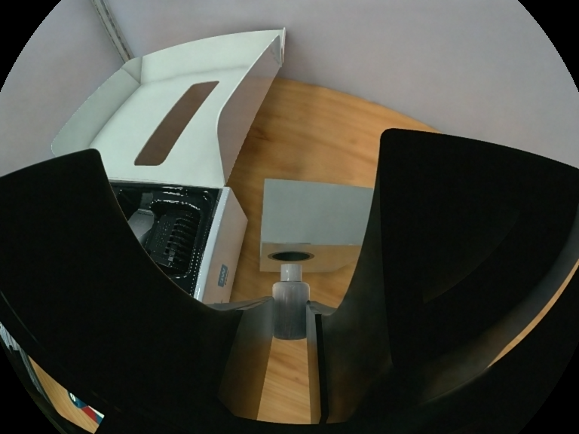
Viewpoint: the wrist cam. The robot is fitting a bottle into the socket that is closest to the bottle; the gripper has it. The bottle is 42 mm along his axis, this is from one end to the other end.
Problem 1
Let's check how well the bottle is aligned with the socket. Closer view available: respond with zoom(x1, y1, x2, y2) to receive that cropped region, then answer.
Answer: zoom(230, 200, 380, 350)
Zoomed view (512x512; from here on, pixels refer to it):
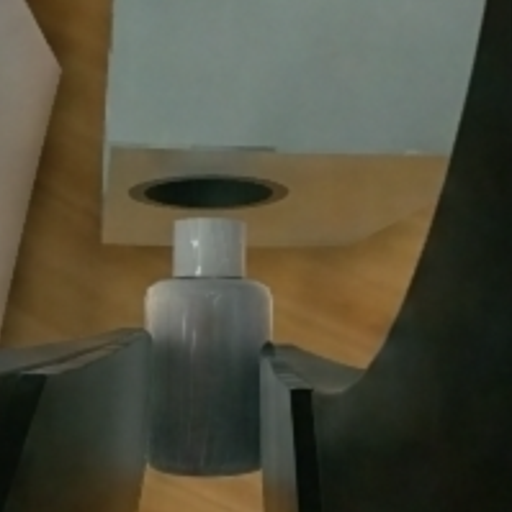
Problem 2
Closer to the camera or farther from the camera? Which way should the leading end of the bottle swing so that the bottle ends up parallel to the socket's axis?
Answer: farther
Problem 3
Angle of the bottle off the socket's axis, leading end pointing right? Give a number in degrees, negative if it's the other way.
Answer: 0.8
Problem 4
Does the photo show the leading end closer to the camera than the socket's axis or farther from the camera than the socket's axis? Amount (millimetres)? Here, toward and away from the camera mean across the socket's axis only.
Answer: closer, 4.0 mm
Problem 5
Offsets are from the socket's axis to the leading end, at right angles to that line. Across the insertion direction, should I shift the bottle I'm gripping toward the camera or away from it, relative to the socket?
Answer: I should shift it away from the camera.
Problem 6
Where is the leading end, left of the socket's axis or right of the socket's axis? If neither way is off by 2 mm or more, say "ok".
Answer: ok
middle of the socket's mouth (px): [208, 194]
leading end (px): [209, 222]
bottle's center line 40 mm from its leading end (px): [208, 459]
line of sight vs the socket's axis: 76.8 degrees
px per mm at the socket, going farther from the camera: 1.3
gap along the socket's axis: 5.7 mm
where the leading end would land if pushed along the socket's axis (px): [209, 189]
